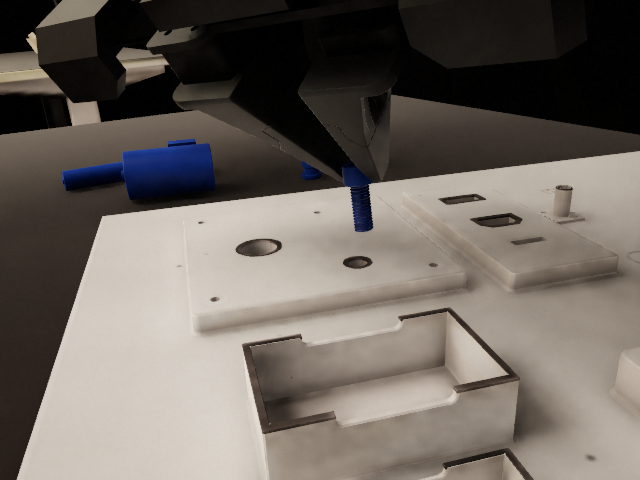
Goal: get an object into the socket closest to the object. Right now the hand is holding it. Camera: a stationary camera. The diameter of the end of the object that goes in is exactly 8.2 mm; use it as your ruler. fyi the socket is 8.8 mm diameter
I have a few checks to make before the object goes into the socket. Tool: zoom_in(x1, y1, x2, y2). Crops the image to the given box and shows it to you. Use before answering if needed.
zoom_in(300, 140, 450, 290)
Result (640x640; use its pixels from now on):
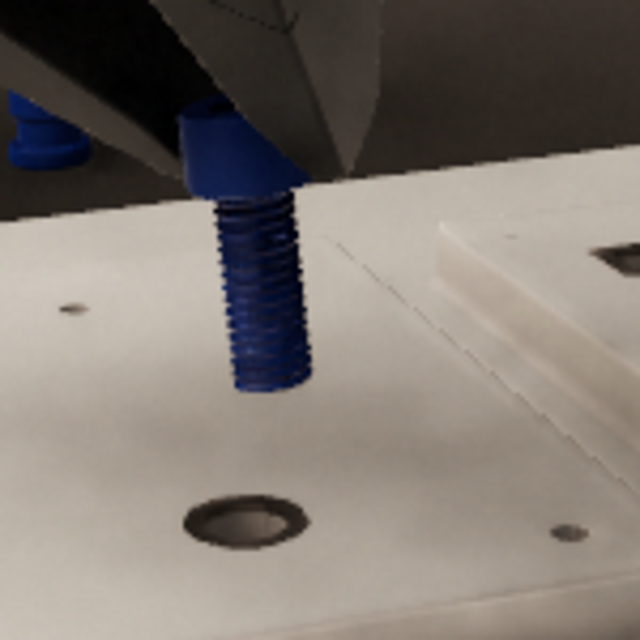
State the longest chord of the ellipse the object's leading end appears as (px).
82 px
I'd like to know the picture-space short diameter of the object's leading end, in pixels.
25 px
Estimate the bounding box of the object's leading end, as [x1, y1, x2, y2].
[232, 366, 314, 393]
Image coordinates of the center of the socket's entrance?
(245, 520)
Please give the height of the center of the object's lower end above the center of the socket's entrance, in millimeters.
12.5 mm
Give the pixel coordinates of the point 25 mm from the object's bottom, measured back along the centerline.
(246, 137)
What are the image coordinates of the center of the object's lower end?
(273, 379)
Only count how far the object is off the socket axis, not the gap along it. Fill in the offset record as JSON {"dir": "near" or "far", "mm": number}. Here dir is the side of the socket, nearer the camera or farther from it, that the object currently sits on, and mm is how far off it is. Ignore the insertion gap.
{"dir": "far", "mm": 6.8}
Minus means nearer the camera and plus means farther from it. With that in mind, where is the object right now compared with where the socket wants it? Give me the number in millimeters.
+6.8 mm
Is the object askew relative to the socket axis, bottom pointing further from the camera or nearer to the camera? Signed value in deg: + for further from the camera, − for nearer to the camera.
-3
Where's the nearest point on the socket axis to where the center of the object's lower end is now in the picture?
(242, 405)
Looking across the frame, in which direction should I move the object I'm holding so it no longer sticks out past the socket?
To the left.
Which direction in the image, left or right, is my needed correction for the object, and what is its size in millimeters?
Left, 3.1 mm
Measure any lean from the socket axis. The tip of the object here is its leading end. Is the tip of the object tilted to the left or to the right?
The tip is tilted to the right.
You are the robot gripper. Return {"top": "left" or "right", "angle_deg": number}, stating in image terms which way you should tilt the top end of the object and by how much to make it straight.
{"top": "right", "angle_deg": 5}
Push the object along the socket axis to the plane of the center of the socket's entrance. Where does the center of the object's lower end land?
(275, 493)
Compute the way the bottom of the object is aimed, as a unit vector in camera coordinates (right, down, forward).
[0.13, 0.94, 0.32]
